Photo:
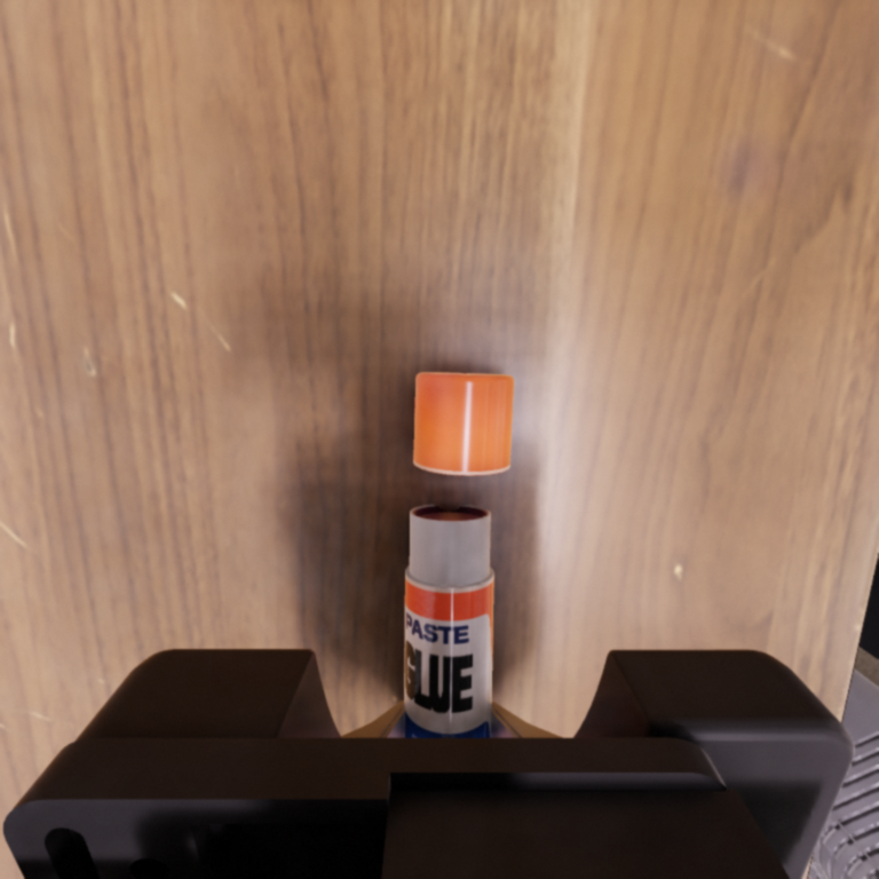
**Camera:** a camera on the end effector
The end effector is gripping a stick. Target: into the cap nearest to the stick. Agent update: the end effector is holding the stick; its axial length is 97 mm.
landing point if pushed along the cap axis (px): (451, 460)
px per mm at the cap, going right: 3.5
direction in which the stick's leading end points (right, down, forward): [0.01, -1.00, -0.06]
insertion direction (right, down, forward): [0.03, -0.99, -0.17]
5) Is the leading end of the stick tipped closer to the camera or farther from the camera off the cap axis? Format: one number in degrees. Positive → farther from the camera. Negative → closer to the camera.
6
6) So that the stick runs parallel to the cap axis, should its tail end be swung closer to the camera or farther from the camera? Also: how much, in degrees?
farther, 6 degrees
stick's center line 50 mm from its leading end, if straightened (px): (444, 661)
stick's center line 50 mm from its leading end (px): (448, 673)
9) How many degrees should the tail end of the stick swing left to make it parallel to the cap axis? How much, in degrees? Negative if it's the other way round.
1
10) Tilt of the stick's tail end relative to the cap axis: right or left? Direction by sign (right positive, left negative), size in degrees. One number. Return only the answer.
1
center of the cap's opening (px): (461, 463)
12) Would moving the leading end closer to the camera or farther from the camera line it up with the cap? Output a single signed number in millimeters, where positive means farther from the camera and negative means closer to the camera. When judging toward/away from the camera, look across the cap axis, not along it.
-3.8
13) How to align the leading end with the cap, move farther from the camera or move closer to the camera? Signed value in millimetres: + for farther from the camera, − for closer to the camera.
-3.8
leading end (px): (450, 511)
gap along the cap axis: 15.6 mm
